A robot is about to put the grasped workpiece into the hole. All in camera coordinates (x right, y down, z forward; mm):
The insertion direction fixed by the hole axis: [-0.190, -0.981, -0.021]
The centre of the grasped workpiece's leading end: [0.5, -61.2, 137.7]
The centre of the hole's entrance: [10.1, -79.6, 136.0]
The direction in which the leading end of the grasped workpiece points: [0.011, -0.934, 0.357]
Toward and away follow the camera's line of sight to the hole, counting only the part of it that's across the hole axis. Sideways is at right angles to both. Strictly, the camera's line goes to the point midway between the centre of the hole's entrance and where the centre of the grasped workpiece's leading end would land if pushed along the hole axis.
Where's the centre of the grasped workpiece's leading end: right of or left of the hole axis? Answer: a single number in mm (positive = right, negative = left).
-13.0

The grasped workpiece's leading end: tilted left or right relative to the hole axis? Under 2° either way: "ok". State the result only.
right

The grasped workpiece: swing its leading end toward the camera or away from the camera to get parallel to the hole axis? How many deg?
toward, 24°
